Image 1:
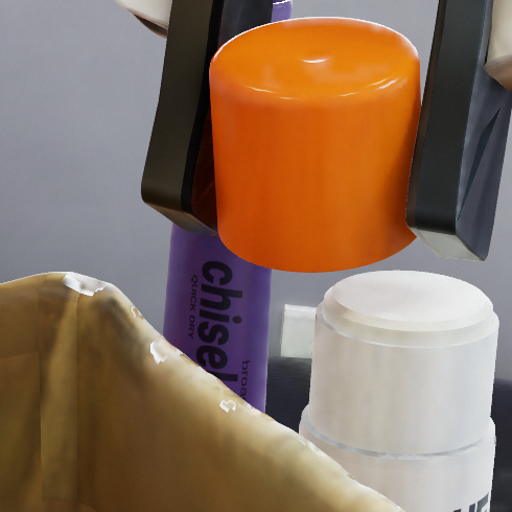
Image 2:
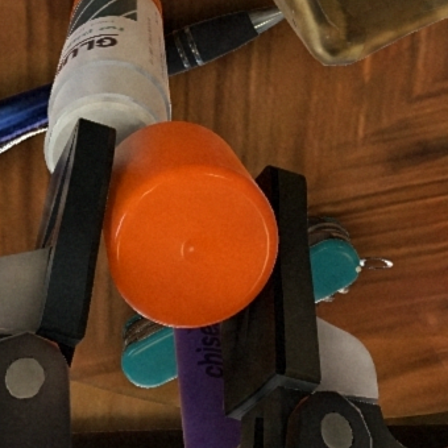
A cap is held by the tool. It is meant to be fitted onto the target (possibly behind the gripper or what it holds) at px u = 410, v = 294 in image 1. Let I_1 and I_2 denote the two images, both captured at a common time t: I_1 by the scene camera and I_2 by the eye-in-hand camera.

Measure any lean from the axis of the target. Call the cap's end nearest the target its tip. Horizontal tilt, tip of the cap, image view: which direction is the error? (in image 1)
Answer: Right
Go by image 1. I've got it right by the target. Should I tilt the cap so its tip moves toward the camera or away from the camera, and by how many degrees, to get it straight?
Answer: Tip toward the camera, 10°
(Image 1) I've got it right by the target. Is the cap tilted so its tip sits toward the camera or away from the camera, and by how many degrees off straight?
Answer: Tip away from the camera, 10°
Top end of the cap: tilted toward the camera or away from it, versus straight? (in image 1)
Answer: Toward
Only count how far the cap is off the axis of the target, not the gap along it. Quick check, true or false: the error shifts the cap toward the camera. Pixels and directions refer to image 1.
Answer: False
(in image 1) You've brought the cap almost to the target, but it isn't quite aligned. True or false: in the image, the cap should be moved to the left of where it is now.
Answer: False
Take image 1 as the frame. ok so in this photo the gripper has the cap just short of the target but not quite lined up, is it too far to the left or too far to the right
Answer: too far to the left
